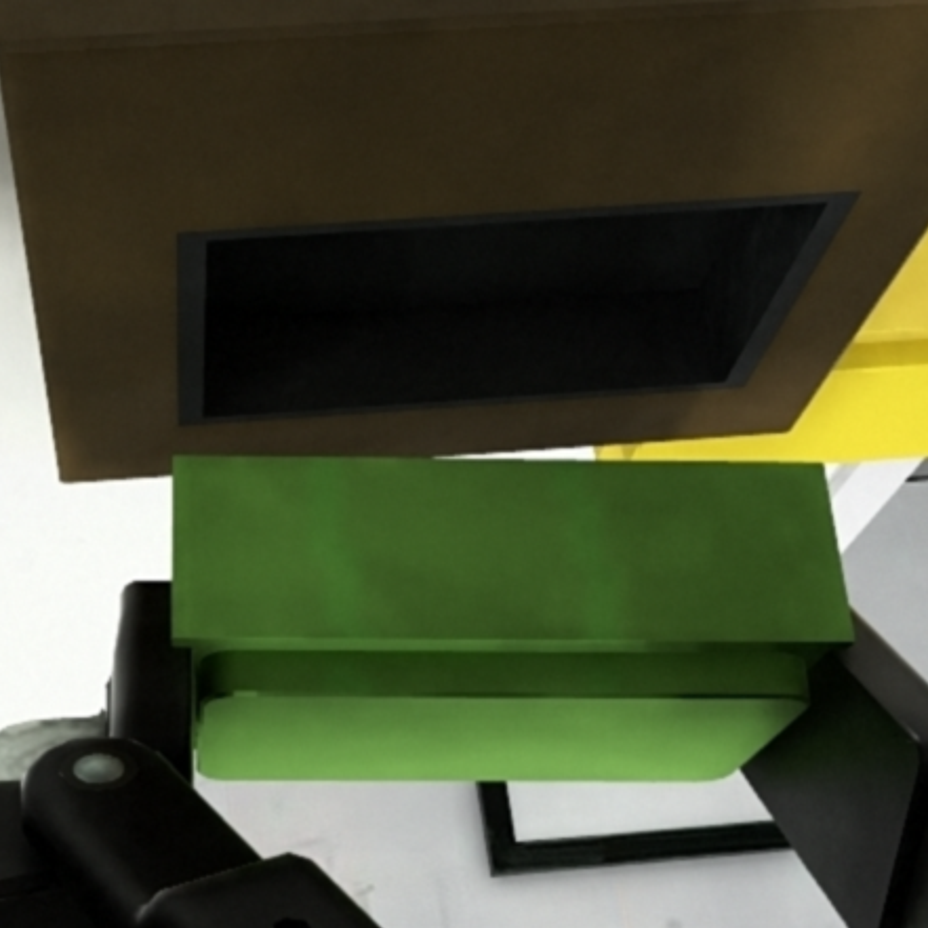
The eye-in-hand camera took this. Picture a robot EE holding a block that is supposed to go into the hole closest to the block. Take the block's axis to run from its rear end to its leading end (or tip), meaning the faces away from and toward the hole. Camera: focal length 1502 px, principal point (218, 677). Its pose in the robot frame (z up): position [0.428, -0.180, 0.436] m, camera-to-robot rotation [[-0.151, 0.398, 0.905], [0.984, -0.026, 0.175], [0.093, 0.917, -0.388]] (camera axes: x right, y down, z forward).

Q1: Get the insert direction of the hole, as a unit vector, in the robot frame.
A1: [0.00, 0.00, -1.00]
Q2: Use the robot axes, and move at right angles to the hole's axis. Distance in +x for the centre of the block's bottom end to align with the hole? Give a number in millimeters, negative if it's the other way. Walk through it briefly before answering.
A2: Move right ≈ 6.5 mm, along [-0.40, 0.92, 0.00]
Move away from the camera ≈ -1.2 mm, along [0.92, 0.40, 0.00]
x: 6.5 × -0.4 + -1.2 × 0.92 = -3.7 mm
=> -3.7
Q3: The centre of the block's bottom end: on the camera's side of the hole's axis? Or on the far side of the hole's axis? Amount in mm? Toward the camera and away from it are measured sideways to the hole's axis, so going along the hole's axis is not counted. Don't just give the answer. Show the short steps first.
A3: Leading end at (469, 532), hole at (491, 318)
Gap along the axis ≈ 25.3 mm
Pushed straight in, it lands at (434, 337)
Its miss has a component of 6.2 px away from the camera
Scale that way ≈ 5.07 px/mm
Offset = 6.2 / 5.07 = 1.2 mm
=> 1.2 mm to the far side
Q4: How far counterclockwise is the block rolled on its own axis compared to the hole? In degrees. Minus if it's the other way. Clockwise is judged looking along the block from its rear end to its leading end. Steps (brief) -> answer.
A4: Across its leading end, its midline runs from (171, 530) to (764, 535)
Matched to the hole, that would run from (171, 531) to (765, 533)
So it's rolled about 1° clockwise
=> -1
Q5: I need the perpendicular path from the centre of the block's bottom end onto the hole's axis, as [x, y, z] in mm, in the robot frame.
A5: [-3.7, 5.5, 0.0]
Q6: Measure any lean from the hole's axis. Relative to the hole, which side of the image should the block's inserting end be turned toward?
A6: Left
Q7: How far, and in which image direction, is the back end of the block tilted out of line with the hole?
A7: 5° to the left
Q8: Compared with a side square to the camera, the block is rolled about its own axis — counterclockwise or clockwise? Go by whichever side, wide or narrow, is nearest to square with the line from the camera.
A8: Clockwise
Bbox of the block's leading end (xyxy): [171, 454, 824, 596]
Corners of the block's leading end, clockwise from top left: (172, 454), (824, 461), (714, 596), (171, 592)
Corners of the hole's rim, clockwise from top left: (206, 240), (828, 202), (724, 382), (202, 418)
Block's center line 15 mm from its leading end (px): (479, 662)
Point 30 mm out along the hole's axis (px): (538, 554)
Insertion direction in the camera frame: [-0.09, -0.92, 0.39]
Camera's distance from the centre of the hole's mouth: 17.6 cm
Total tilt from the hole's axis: 5 degrees
